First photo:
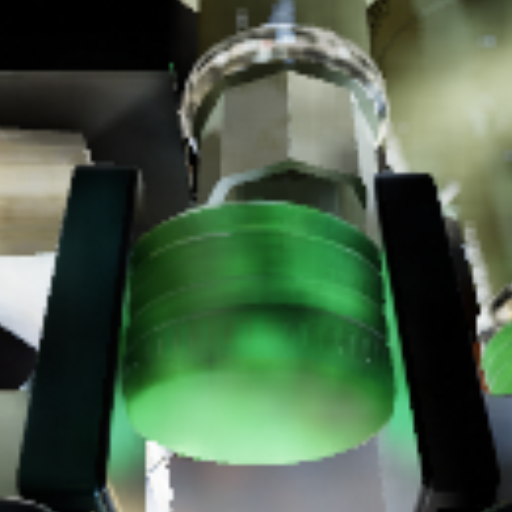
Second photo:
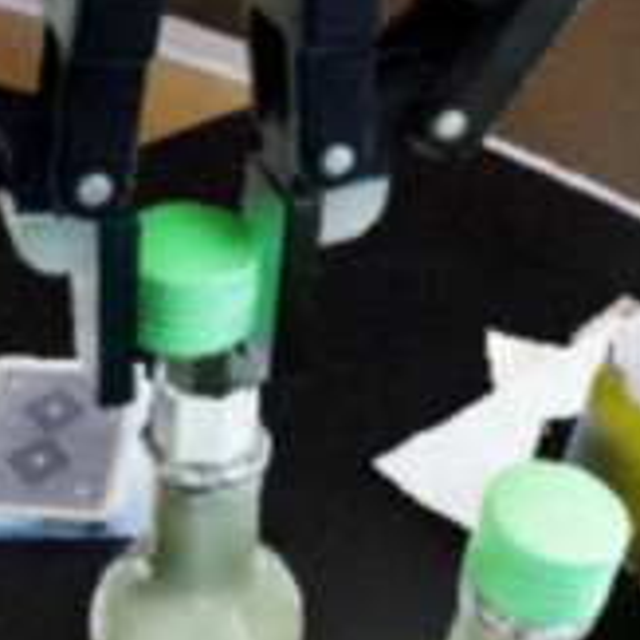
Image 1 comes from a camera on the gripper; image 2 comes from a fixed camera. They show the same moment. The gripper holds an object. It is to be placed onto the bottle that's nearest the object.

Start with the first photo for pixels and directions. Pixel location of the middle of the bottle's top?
[290, 222]
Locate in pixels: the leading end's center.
[255, 265]
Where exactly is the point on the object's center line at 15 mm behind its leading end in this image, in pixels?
[257, 401]
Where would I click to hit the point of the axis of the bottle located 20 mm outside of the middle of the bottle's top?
[298, 378]
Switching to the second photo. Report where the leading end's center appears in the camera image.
[182, 316]
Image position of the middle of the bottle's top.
[207, 370]
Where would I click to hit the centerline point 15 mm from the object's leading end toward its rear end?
[186, 248]
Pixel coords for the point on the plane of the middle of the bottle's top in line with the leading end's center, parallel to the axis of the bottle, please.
[180, 359]
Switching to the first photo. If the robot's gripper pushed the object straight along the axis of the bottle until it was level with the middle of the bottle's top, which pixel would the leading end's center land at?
[255, 195]
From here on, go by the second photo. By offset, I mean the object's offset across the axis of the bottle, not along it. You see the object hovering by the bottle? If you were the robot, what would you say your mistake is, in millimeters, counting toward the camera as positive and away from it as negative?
-3 mm
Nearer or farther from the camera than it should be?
farther
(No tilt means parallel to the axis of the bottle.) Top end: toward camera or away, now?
toward
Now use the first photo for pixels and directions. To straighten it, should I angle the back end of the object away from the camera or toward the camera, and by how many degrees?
Toward the camera, 5 degrees
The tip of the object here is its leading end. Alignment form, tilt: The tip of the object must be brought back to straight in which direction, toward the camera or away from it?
The tip must be brought back 5° away from the camera.
